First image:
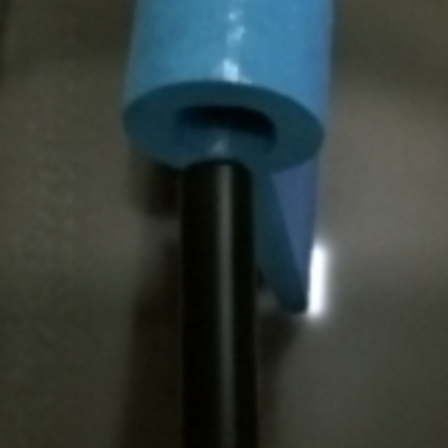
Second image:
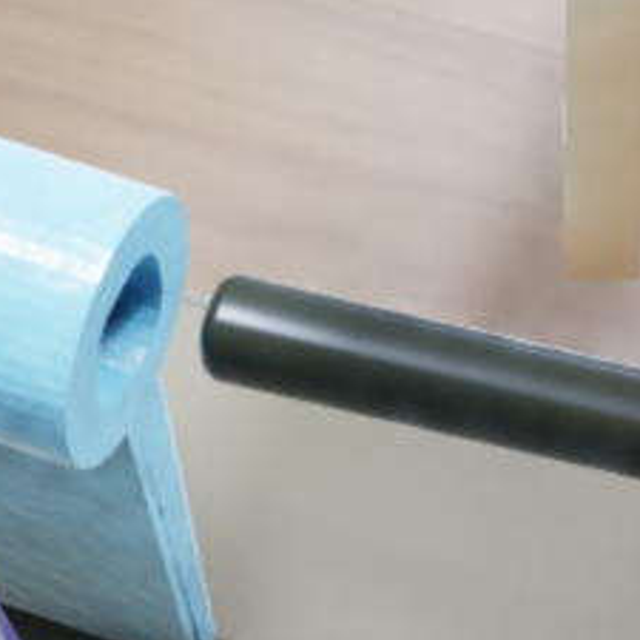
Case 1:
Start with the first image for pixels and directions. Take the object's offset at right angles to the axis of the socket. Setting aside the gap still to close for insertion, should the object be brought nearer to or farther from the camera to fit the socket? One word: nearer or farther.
farther
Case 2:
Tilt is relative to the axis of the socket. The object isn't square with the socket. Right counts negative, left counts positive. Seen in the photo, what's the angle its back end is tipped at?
-6°
